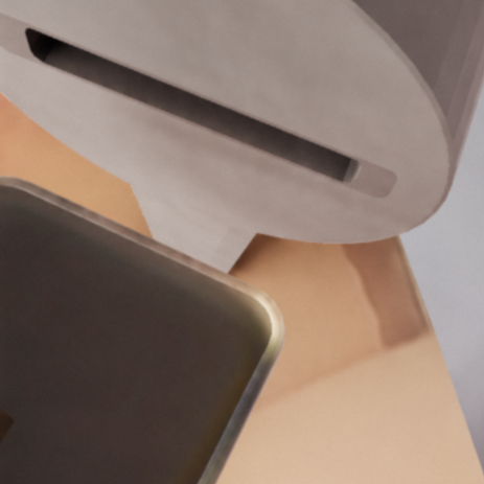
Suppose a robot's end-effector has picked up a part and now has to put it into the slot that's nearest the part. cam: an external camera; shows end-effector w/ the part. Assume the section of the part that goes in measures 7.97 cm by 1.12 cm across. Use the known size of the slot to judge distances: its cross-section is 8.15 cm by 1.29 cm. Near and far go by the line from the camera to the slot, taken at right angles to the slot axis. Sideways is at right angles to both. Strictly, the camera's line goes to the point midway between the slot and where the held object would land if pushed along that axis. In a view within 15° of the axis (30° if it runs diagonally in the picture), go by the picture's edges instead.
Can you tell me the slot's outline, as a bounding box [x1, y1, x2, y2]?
[23, 25, 362, 185]
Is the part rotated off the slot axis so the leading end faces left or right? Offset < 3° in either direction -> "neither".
Right
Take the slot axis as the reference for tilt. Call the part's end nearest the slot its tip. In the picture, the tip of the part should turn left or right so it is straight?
left
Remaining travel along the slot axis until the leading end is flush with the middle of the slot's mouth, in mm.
31 mm
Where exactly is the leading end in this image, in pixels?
(144, 241)
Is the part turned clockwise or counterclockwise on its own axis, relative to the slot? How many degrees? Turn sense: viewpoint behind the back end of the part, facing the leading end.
Counterclockwise, 1.4°
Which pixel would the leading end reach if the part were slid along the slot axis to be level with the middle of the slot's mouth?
(196, 134)
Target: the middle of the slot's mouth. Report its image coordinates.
(197, 110)
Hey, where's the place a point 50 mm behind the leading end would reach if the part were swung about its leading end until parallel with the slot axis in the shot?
(45, 447)
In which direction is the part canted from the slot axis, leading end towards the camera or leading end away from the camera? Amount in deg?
Away, 5.3°
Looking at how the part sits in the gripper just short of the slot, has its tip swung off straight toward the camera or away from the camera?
Its tip has swung 5.3° away from the camera.
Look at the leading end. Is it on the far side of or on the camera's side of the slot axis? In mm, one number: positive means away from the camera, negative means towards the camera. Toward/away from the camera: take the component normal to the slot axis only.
11
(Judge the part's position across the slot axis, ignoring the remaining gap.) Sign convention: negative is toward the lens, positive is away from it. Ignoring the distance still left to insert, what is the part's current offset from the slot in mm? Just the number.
11
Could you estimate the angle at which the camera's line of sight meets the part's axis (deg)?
66.3°
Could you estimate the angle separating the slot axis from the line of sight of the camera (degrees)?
61.6°
